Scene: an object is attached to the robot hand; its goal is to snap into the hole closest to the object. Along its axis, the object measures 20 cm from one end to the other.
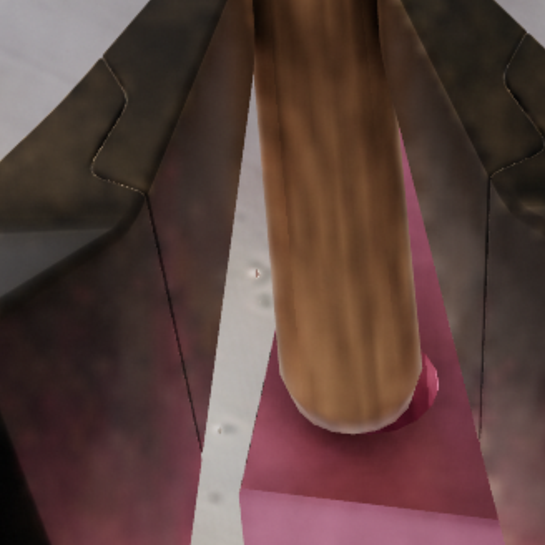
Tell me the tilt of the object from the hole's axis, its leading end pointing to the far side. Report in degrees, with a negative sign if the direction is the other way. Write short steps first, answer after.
Leading end at (353, 394)
50 mm back along its center line: (323, 83)
If it were straight, that would be at (325, 80)
The difference has a component of 2.9 px to the near side
At about 3.75 px/mm, that's 2.9 / 3.75 = 0.8 mm
Its back end leans asin(0.8 / 50) = 1° that way, so its leading end points to the far side
Answer: 1
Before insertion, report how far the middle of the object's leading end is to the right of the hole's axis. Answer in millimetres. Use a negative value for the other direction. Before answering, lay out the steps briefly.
Leading end at (353, 394), hole at (366, 380)
Gap along the axis ≈ 3.0 mm
Pushed straight in, it lands at (354, 412)
Its miss has a component of 14.7 px left
Scale that way ≈ 6.44 px/mm
Offset = 14.7 / 6.44 = 2.3 mm
Answer: -2.3
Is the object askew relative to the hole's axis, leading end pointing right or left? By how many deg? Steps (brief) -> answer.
Leading end at (353, 394)
50 mm back along its center line: (323, 83)
If it were straight, that would be at (325, 80)
The difference has a component of 2.4 px left
At about 6.88 px/mm, that's 2.4 / 6.88 = 0.3 mm
Its back end leans asin(0.3 / 50) = 0° that way
Answer: 0 degrees
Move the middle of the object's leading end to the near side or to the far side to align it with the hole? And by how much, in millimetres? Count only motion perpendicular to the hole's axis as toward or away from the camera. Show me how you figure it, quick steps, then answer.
Leading end at (353, 394), hole at (366, 380)
Gap along the axis ≈ 3.0 mm
Pushed straight in, it lands at (354, 412)
Its miss has a component of 31.0 px to the near side
Scale that way ≈ 6.24 px/mm
Offset = 31.0 / 6.24 = 5.0 mm
Answer: far side, 5.0 mm
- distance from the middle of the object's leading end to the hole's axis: 5.5 mm
